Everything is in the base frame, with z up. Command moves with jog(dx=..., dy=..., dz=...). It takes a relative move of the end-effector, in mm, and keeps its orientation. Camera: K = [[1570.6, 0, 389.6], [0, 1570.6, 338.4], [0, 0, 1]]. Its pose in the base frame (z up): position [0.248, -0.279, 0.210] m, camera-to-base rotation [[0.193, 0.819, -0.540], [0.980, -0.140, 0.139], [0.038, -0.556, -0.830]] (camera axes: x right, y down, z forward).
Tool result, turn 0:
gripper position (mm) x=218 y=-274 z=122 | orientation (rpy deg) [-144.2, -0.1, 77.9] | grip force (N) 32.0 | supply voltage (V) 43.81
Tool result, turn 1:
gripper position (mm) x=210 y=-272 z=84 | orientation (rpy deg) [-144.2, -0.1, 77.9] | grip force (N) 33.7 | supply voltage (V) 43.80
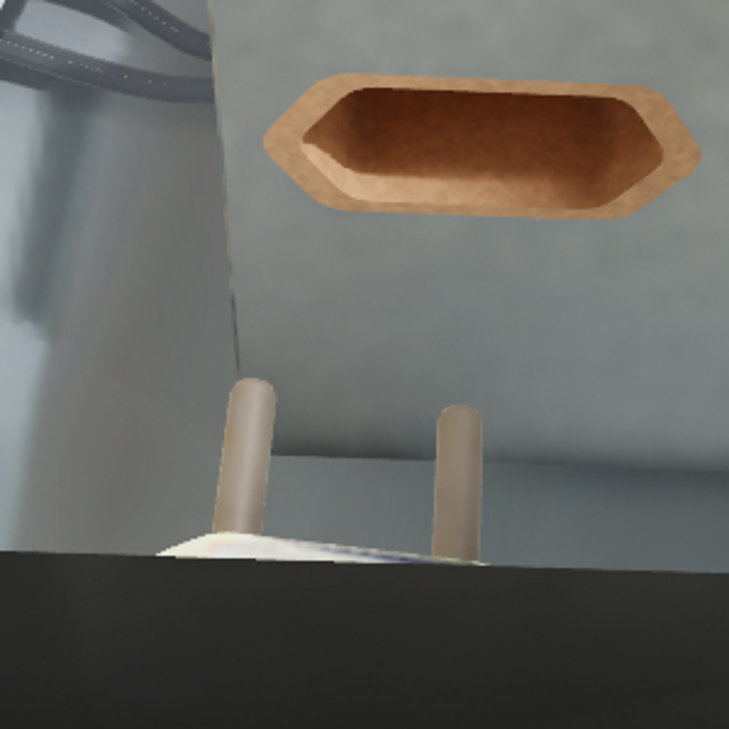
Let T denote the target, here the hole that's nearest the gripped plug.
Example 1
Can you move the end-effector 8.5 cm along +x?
jog(dx=85, dy=0, dz=0)
